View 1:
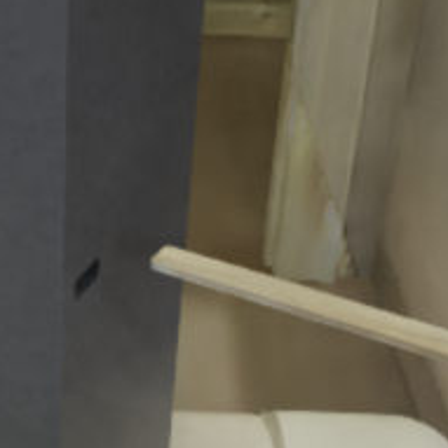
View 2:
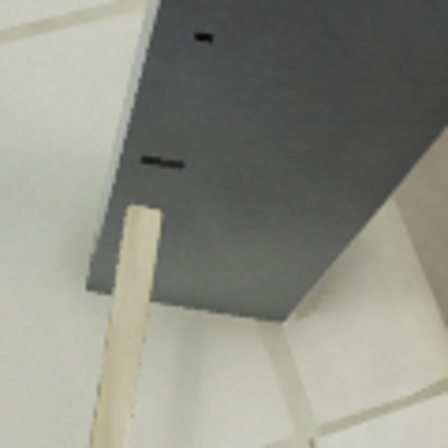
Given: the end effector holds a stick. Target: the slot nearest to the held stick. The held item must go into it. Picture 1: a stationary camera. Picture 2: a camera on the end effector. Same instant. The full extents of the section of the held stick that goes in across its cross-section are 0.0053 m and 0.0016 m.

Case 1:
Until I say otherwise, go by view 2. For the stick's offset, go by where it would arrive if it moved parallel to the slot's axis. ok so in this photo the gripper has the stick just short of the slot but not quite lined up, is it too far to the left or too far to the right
too far to the left

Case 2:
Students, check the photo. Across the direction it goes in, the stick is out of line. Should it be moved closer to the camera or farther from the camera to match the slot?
Farther
